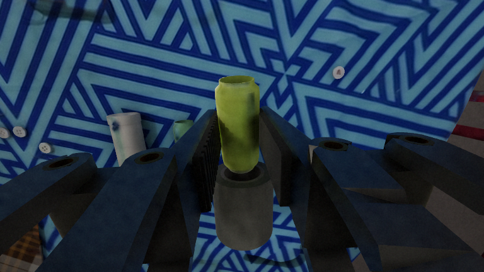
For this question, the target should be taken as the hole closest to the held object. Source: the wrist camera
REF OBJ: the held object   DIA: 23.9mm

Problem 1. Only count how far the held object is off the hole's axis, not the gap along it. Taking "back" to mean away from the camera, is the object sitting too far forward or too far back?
too far back

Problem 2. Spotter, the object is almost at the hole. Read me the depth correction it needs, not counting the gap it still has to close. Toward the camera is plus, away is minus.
+2 mm

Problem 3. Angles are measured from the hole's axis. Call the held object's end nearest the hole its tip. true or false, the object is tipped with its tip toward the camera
false

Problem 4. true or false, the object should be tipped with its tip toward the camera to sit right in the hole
true
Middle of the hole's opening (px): [242, 171]
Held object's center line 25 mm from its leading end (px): [239, 132]
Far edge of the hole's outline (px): [242, 163]
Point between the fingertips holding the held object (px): [238, 125]
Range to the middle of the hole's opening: 12.0 cm
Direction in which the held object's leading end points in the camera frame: [0.04, 0.86, 0.51]
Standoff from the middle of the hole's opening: 0.004 m
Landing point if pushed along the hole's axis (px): [241, 169]
